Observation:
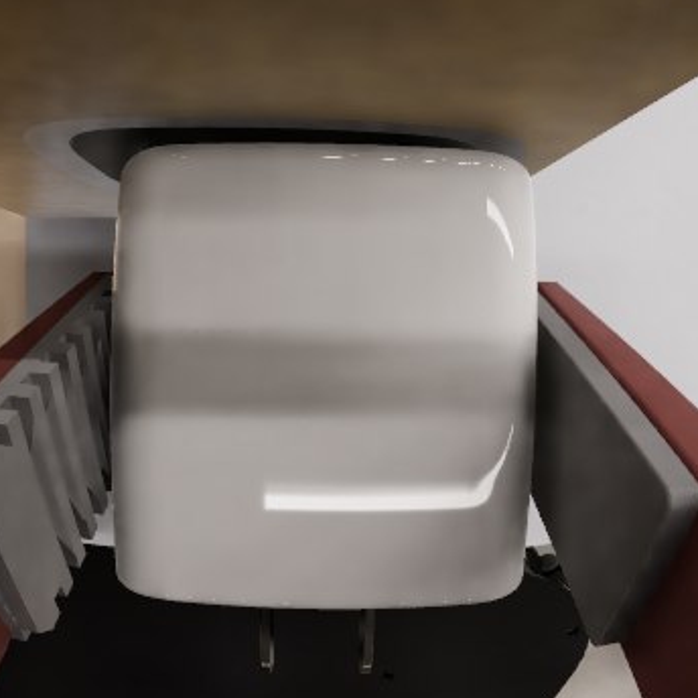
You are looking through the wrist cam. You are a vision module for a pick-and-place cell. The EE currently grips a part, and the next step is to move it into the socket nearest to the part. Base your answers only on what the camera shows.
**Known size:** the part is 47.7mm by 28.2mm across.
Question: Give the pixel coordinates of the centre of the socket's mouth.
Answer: (274, 165)
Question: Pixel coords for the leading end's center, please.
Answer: (326, 174)
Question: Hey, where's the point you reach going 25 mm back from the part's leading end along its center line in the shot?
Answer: (323, 378)
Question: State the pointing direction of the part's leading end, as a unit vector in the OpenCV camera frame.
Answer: [0.02, -1.00, 0.07]
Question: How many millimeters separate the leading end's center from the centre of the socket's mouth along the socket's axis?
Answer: 2.4 mm
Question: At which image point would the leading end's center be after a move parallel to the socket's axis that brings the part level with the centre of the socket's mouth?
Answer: (326, 156)
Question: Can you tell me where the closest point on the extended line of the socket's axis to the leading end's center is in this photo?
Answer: (273, 183)
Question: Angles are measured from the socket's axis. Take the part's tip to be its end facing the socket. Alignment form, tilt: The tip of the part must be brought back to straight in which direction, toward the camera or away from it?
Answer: The tip must be brought back 3° toward the camera.
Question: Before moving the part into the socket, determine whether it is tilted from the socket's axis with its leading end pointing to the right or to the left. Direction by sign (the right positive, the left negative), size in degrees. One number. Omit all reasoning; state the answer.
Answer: -1
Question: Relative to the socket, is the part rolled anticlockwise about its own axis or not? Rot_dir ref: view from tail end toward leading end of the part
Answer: Yes
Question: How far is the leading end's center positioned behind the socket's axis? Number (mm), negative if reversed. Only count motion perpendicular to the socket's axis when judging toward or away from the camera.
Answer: -5.6
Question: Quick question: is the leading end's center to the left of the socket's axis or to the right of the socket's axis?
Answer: Right
